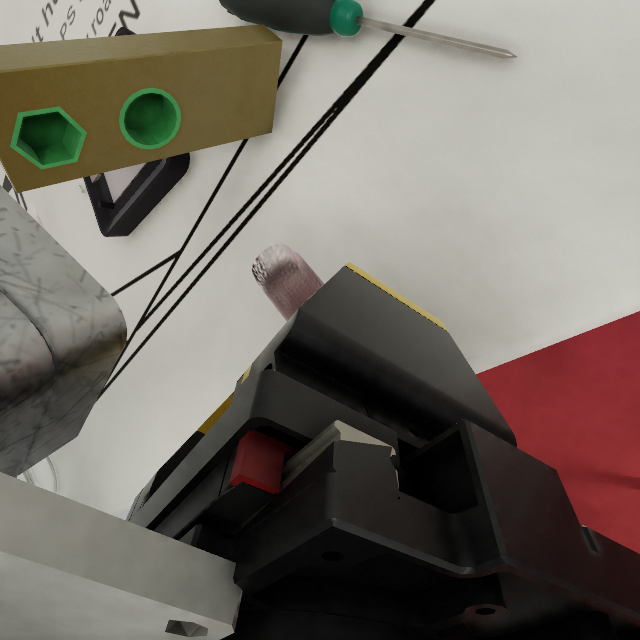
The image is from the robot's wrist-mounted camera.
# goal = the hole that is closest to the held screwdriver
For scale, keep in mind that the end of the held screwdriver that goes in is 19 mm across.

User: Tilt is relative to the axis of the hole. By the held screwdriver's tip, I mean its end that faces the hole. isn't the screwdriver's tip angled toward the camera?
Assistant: yes
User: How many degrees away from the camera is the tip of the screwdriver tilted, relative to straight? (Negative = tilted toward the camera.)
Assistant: -8°
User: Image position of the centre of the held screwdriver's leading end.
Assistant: (266, 255)
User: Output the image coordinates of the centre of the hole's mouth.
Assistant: (151, 120)
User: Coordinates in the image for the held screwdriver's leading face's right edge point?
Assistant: (282, 241)
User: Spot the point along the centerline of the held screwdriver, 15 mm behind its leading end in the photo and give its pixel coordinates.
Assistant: (291, 285)
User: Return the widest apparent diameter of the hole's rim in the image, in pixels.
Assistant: 53 px
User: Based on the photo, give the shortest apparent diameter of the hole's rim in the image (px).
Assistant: 51 px
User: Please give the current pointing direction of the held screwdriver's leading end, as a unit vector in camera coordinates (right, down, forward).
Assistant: [-0.62, -0.75, 0.21]
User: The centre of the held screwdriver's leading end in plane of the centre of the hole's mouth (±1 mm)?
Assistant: No
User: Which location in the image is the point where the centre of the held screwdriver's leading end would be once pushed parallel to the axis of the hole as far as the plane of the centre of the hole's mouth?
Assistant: (151, 120)
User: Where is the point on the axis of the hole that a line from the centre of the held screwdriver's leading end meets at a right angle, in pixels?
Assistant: (266, 255)
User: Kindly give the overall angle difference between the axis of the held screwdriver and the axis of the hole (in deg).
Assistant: 8 degrees
